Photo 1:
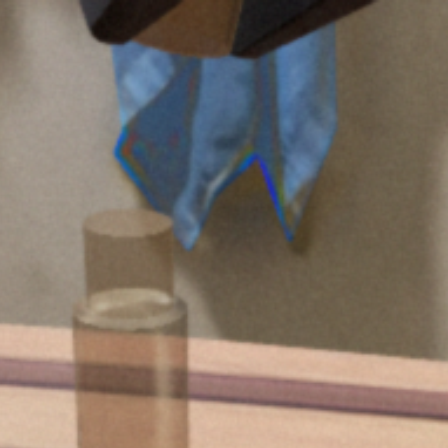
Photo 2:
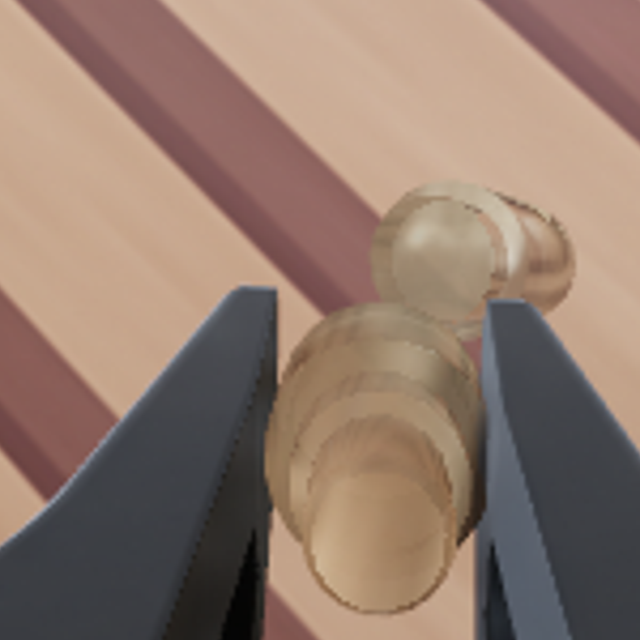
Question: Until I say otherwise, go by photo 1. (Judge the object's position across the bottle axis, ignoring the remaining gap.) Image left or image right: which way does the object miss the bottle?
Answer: Image right

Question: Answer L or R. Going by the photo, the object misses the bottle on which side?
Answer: R

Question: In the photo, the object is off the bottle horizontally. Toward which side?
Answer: The right side

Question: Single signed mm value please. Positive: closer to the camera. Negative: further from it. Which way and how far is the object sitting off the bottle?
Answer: 8.3

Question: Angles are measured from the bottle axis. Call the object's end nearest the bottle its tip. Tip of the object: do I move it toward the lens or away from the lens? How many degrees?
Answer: Toward the lens, 2°

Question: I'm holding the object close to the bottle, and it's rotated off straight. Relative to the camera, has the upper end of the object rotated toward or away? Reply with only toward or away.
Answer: toward

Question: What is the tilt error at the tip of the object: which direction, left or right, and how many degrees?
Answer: Left, 13°
